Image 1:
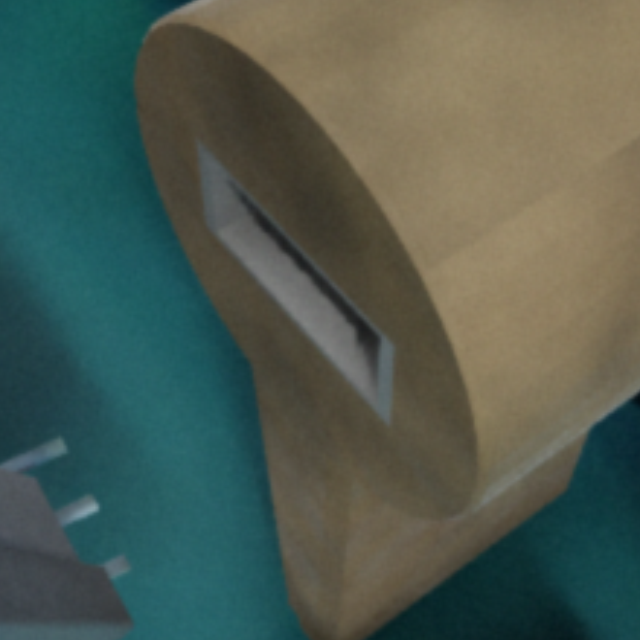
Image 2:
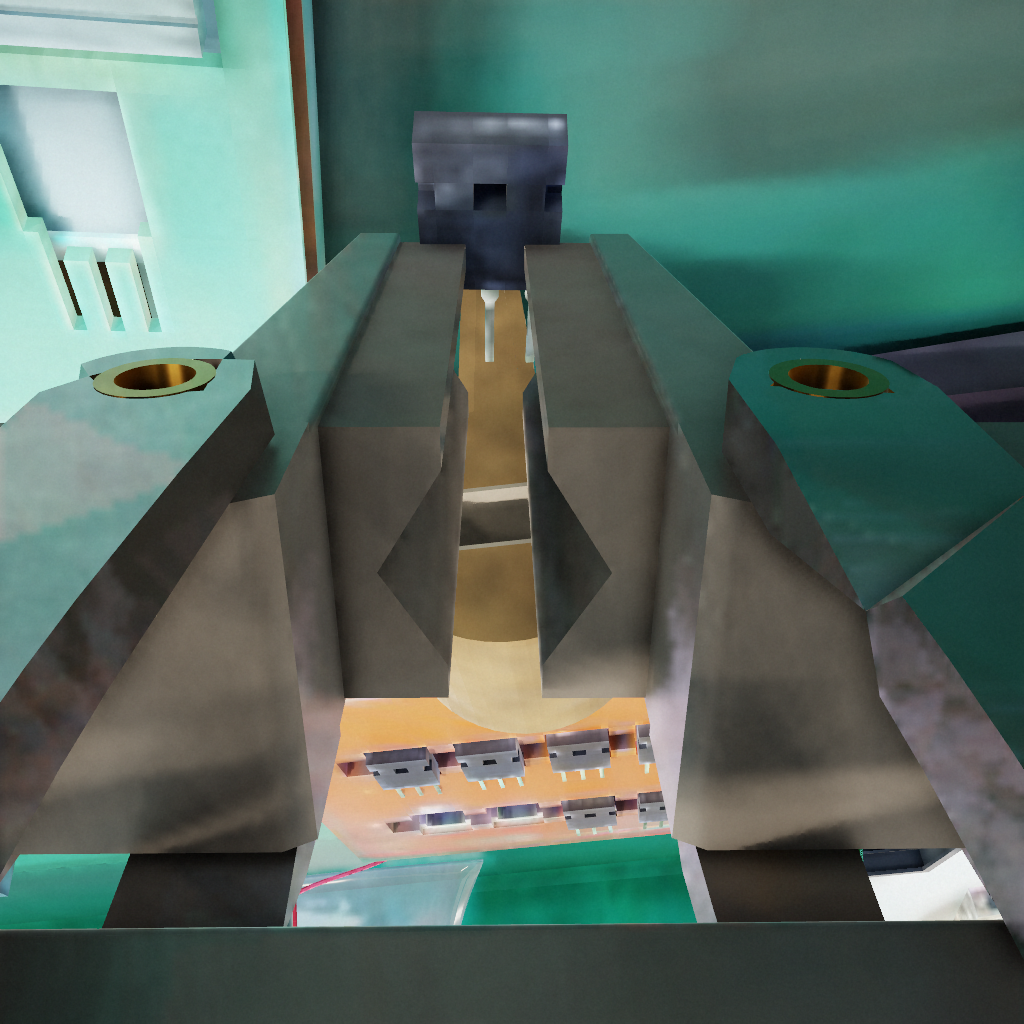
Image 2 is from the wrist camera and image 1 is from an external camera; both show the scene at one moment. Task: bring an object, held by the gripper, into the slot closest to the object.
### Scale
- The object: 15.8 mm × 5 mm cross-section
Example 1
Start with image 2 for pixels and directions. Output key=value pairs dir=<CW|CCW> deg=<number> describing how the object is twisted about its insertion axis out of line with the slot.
dir=CW deg=4
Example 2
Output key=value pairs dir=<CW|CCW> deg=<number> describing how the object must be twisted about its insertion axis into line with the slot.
dir=CCW deg=4
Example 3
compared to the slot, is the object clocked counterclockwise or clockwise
clockwise
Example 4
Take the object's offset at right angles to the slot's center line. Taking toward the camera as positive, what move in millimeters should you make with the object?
13.0 mm
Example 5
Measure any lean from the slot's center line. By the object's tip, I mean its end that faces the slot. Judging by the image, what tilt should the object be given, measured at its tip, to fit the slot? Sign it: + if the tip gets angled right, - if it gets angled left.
7°
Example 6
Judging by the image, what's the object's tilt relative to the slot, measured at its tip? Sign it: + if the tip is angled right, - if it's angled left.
-7°
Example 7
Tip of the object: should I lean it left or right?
Right.
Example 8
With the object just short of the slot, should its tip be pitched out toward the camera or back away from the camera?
Out toward the camera
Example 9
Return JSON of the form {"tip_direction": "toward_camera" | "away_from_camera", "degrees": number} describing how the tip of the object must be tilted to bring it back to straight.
{"tip_direction": "toward_camera", "degrees": 4}
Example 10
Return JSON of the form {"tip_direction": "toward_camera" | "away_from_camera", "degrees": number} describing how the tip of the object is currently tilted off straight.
{"tip_direction": "away_from_camera", "degrees": 4}
